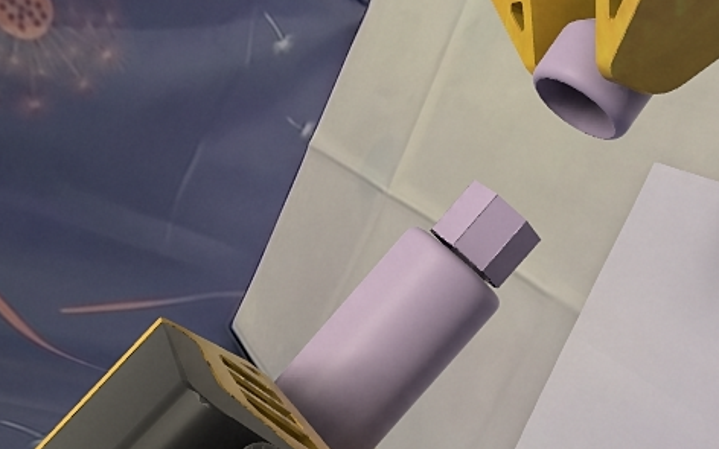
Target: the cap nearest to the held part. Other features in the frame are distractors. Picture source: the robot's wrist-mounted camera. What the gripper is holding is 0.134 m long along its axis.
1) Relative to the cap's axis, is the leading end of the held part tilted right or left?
Right

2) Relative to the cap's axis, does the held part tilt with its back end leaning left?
Yes

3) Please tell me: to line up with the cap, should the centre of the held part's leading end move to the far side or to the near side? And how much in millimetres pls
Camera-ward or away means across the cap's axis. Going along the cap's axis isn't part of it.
12 mm to the far side
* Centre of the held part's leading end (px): (505, 211)
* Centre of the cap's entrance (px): (575, 108)
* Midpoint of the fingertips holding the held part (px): (285, 431)
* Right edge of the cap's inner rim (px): (614, 136)
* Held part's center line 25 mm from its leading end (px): (412, 316)
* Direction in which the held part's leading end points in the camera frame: [0.66, -0.75, -0.04]
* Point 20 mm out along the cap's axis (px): (515, 193)
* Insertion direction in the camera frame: [0.58, -0.82, -0.02]
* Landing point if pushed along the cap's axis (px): (590, 90)
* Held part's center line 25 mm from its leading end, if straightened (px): (424, 325)
